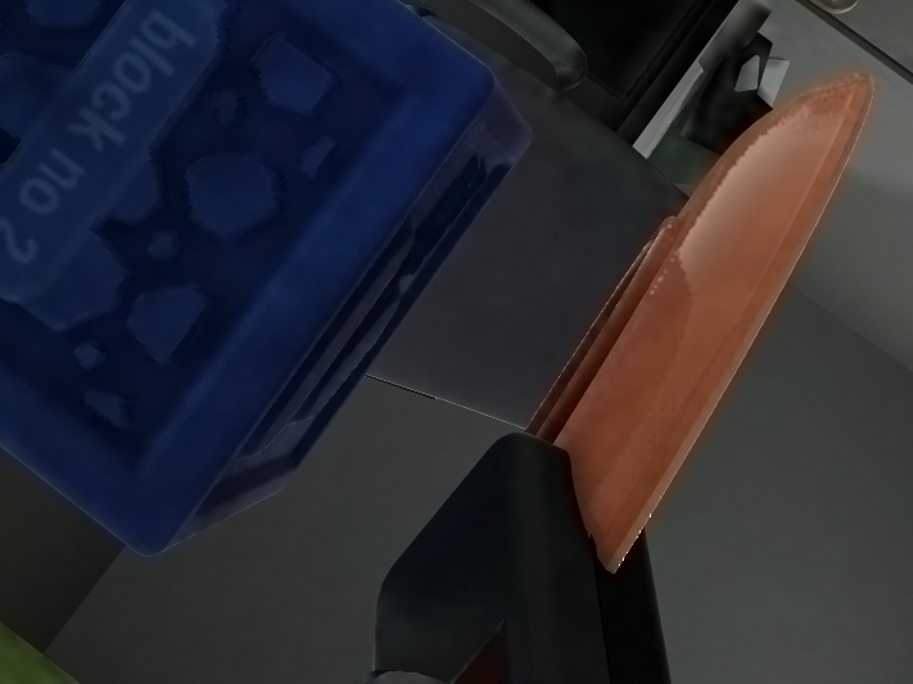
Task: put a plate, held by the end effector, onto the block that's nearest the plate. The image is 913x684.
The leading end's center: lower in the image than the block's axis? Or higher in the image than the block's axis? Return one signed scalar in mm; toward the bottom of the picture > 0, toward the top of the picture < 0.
-0.3
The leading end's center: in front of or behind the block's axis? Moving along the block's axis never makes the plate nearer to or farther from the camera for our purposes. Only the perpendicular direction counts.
In front
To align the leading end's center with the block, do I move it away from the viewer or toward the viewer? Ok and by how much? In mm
3.8 mm away
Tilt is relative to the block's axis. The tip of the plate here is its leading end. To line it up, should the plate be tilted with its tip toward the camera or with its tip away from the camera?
Tilt it 2° with its tip away from the camera.
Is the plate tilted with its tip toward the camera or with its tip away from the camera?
It's tilted 2° with its tip toward the camera.
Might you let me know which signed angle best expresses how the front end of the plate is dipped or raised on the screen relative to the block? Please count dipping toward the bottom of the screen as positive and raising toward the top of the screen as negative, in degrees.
+3°
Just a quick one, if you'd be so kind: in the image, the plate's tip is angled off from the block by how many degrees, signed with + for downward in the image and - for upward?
+3°
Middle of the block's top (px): (376,318)
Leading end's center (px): (531,429)
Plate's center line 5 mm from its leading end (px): (572,456)
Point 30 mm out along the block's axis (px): (608,490)
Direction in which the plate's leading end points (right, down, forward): [-0.84, -0.54, 0.04]
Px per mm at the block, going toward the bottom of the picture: 9.7
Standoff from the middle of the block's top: 19.9 mm
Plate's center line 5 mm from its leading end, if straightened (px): (571,459)
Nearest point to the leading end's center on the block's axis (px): (529,432)
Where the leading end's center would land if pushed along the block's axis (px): (374,313)
